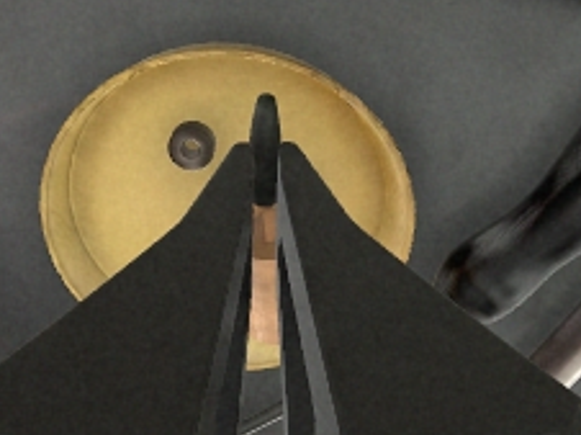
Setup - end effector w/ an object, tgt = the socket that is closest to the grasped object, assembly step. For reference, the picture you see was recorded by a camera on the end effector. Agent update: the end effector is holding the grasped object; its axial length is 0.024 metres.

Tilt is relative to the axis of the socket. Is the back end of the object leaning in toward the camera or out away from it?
toward
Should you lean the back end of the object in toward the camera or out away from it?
away
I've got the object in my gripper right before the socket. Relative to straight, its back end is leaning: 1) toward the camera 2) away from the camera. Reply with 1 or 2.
1
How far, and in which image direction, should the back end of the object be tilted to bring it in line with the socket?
5° to the left
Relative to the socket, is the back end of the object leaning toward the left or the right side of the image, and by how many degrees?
Toward the right side, 5 degrees
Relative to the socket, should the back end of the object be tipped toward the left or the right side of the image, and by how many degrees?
Toward the left side, 5 degrees
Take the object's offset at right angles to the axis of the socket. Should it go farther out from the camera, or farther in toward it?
Farther out from the camera, 3 mm.
